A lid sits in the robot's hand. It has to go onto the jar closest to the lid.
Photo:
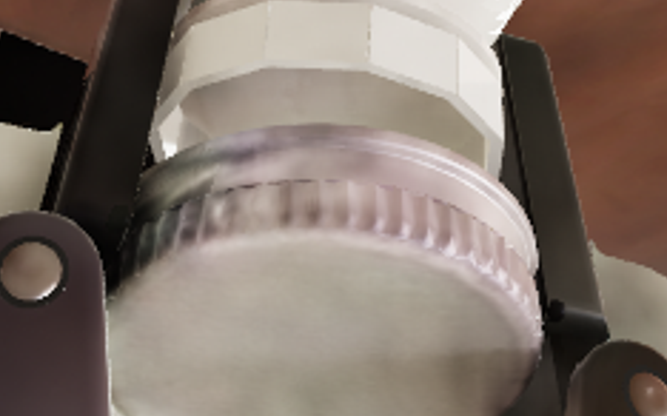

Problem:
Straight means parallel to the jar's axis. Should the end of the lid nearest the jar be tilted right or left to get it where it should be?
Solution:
right
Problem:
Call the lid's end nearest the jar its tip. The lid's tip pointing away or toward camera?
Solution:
away
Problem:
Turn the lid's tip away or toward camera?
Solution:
toward
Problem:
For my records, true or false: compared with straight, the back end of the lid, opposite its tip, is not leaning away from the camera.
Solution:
True
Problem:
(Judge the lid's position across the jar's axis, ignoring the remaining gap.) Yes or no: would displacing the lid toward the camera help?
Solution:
Yes
